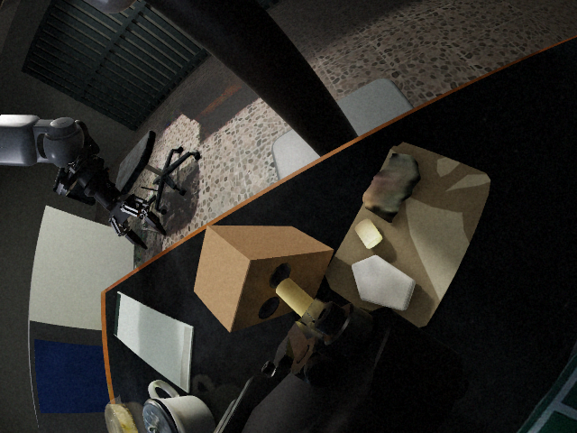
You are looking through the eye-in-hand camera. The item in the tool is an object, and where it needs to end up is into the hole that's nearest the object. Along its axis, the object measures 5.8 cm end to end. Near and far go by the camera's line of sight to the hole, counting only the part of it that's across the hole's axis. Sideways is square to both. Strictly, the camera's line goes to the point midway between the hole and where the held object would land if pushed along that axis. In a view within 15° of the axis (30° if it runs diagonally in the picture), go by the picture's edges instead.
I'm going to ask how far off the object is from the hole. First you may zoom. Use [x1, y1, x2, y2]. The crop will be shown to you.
[240, 230, 340, 330]
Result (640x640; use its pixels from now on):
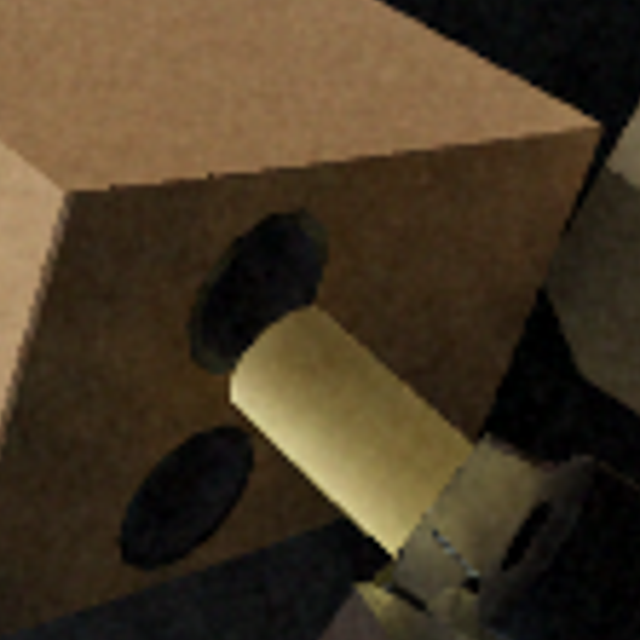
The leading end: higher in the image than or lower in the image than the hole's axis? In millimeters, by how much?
4 mm lower
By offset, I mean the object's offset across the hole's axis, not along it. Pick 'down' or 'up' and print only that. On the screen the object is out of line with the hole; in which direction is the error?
down
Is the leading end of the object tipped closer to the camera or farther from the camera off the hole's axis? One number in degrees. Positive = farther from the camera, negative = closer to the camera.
-4
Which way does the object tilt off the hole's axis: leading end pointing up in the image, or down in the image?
Up
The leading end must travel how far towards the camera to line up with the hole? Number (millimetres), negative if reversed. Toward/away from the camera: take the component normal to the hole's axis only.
4
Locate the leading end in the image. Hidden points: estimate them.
(279, 357)
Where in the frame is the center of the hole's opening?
(259, 293)
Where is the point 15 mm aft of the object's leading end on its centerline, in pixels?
(374, 445)
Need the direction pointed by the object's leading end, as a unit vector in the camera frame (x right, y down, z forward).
[-0.66, -0.48, 0.58]
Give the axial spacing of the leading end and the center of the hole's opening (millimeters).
5
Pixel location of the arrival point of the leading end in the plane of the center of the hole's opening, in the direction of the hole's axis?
(250, 335)
